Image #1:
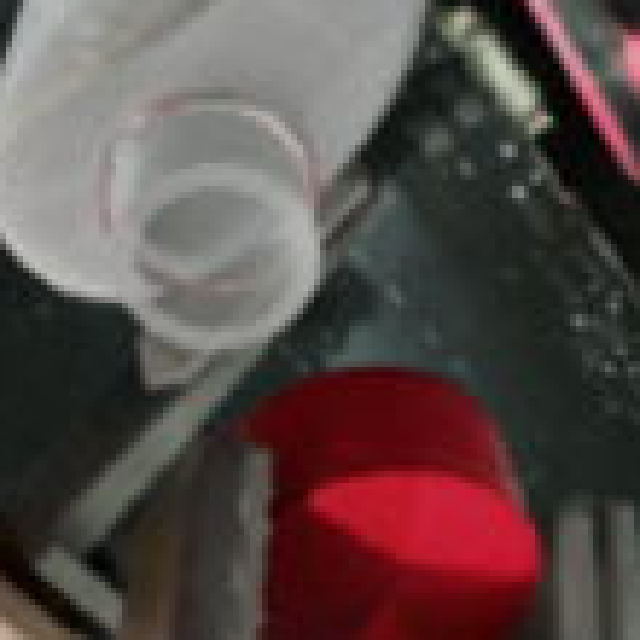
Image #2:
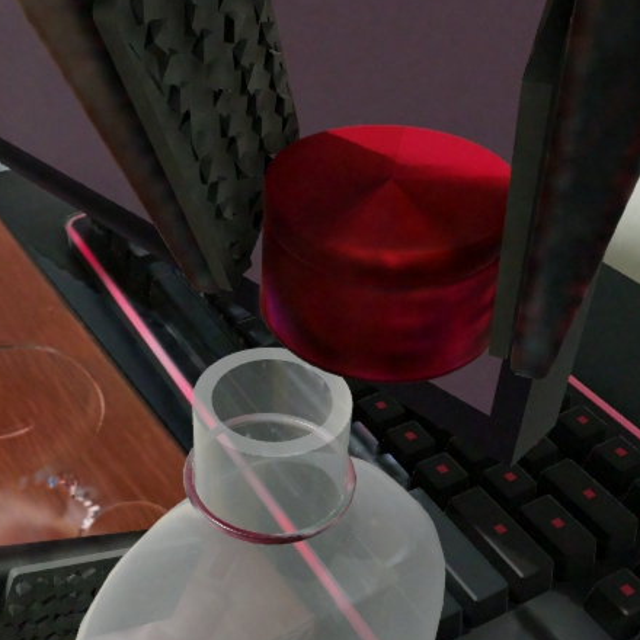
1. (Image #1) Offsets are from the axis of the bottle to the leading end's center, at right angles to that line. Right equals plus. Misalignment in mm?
11.2 mm
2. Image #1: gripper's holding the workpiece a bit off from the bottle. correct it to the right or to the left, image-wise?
to the left
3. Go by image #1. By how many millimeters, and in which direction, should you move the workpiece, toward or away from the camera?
14.4 mm toward the camera
